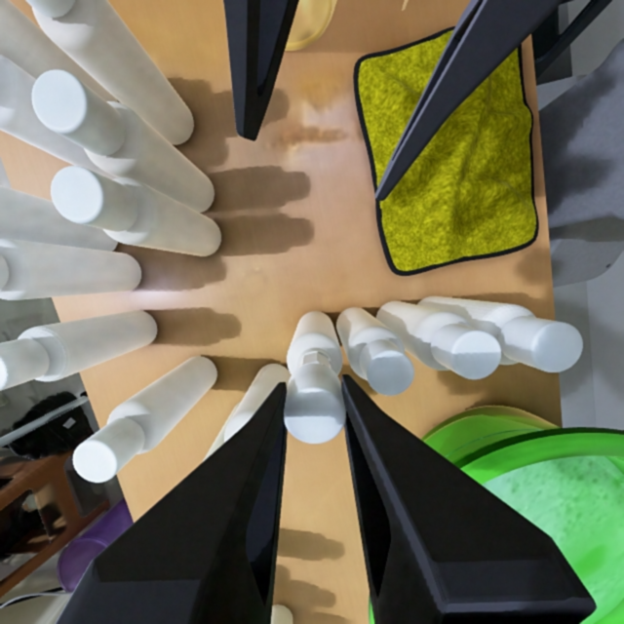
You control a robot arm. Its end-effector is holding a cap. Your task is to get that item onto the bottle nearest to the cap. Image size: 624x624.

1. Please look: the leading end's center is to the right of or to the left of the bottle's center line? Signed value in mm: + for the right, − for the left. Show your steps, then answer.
Leading end at [314, 387], bottle at [314, 378]
Gap along the axis ≈ 13.7 mm
Pushed straight on, it lands at [314, 376]
Its miss has a component of 0.0 px to the right
Scale that way ≈ 1.89 px/mm
Offset = 0.0 / 1.89 = 0.0 mm
So: 0.0

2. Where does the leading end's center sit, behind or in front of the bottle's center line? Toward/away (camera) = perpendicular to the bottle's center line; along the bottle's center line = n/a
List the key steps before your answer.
Leading end at [314, 387], bottle at [314, 378]
Gap along the axis ≈ 13.7 mm
Pushed straight on, it lands at [314, 376]
Its miss has a component of 2.8 px toward the viewer
Scale that way ≈ 1.8 px/mm
Offset = 2.8 / 1.8 = 1.6 mm
So: in front

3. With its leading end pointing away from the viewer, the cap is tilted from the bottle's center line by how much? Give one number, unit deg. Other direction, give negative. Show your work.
If it were straight, the cap would be seen about 25° from end-on
It's seen about 30° from end-on
Its rear end leans 30 - 25 = 5° away from the viewer, so its leading end points toward the viewer
So: -5
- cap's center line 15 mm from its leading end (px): [314, 406]
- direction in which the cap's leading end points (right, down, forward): [0.00, -0.23, 0.97]
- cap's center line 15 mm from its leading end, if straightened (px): [314, 403]
